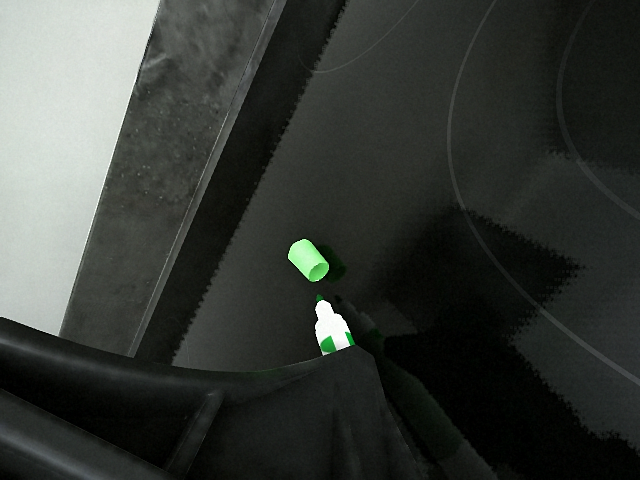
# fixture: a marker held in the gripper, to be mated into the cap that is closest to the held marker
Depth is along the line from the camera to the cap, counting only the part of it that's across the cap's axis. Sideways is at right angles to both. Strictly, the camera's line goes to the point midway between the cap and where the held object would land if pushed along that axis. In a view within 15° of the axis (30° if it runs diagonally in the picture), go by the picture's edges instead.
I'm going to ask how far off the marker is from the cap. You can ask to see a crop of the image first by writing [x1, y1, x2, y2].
[290, 240, 390, 340]
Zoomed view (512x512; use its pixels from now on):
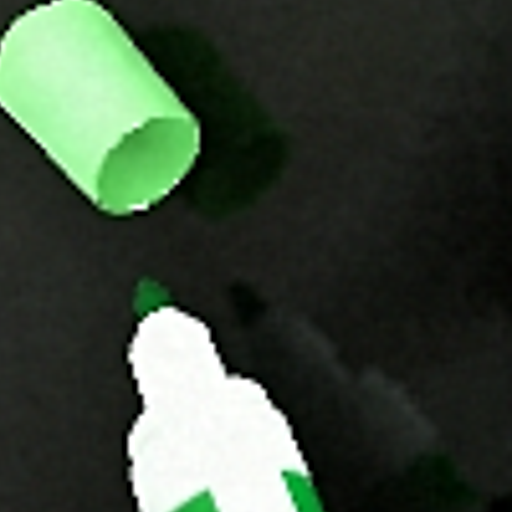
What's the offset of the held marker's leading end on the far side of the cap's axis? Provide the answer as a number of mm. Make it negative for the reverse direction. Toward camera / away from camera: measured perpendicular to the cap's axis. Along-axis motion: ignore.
+6.5
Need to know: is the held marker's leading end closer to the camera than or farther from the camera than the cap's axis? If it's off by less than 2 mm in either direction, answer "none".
farther
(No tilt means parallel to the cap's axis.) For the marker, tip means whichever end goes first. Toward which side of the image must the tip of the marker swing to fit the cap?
Left
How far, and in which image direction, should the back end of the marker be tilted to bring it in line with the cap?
15° to the right
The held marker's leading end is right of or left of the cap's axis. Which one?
left
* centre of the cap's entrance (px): (147, 163)
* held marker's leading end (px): (144, 282)
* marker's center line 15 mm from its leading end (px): (185, 389)
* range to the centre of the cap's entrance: 15.1 cm
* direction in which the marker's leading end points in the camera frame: [-0.30, -0.63, 0.72]
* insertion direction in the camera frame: [-0.55, -0.53, 0.65]
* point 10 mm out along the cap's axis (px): (194, 216)
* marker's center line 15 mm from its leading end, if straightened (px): (217, 373)
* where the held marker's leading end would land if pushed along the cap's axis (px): (108, 236)
